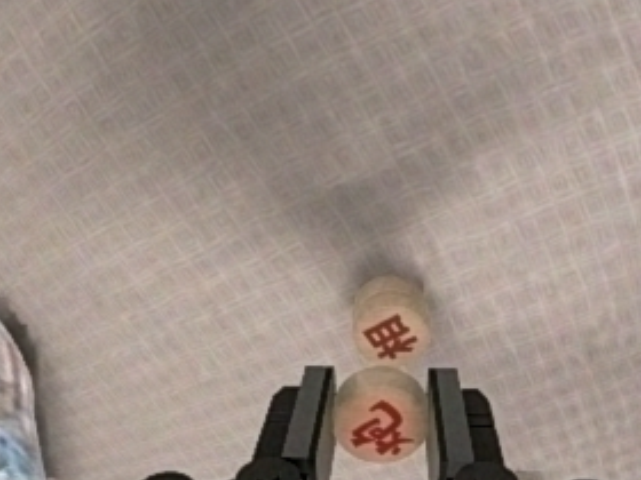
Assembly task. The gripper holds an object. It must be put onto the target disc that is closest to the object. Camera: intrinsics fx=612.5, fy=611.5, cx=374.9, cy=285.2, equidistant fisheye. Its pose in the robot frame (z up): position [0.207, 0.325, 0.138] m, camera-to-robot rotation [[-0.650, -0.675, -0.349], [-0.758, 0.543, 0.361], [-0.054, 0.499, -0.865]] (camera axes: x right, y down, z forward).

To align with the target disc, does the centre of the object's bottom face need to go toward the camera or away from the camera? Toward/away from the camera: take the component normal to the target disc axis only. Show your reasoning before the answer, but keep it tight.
Leading end at (381, 403), target disc at (391, 339)
Gap along the axis ≈ 35.6 mm
Pushed straight on, it lands at (386, 325)
Its miss has a component of 13.5 px toward the camera
Scale that way ≈ 2.72 px/mm
Offset = 13.5 / 2.72 = 5.0 mm
Final answer: Away
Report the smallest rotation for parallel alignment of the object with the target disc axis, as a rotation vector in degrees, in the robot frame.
[-6, -5, 0]
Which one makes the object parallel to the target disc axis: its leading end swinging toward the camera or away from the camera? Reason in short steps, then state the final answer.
If it were straight, the object would be seen about 41° from end-on
It's seen about 34° from end-on
Its back end leans 41 - 34 = 7° toward the camera, so its leading end points away from the camera
Final answer: Toward
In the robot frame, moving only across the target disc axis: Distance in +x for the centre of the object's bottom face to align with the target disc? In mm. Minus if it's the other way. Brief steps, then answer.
Move right ≈ 1.7 mm, along [-0.68, -0.73, 0.00]
Move away from the camera ≈ 5.0 mm, along [-0.73, 0.68, 0.00]
x: 1.7 × -0.68 + 5.0 × -0.73 = -4.8 mm
Final answer: -4.8
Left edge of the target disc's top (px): (353, 337)
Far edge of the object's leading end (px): (379, 440)
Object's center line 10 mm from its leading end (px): (380, 426)
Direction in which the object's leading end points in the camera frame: [0.03, -0.38, 0.92]
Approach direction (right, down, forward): [0.05, -0.50, 0.86]
